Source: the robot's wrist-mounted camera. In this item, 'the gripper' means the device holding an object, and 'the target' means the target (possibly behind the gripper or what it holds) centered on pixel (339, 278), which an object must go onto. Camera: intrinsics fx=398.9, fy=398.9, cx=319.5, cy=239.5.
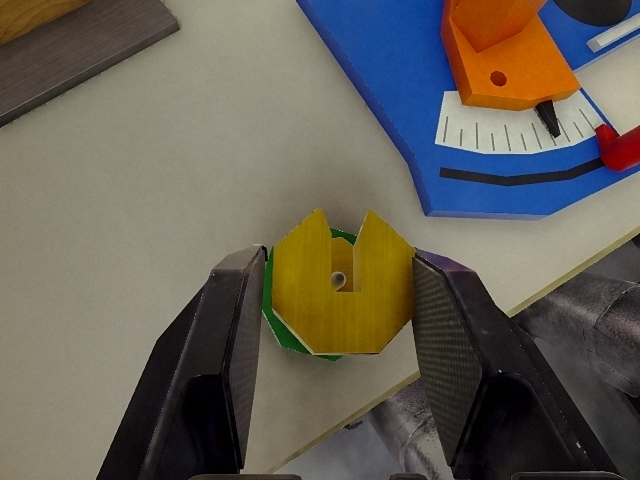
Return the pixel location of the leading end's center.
(340, 287)

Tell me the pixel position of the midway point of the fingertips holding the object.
(342, 247)

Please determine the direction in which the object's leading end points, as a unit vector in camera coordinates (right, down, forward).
[-0.06, 0.31, 0.95]

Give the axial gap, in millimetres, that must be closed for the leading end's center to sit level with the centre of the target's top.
Unclear when looking along the axis: probably 15 to 30 mm. A side view would settle it.

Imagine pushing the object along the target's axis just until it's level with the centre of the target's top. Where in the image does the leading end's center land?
(328, 295)

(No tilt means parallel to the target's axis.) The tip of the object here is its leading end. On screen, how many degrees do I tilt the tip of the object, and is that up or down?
4°, up

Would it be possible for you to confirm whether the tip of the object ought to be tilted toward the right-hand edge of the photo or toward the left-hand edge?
It ought to be tilted toward the left-hand edge.

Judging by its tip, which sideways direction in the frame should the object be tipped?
Left

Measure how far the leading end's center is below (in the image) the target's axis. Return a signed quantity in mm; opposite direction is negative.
5.8

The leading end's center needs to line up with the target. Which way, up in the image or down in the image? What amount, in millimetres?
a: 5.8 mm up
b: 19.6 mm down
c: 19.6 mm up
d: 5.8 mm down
a
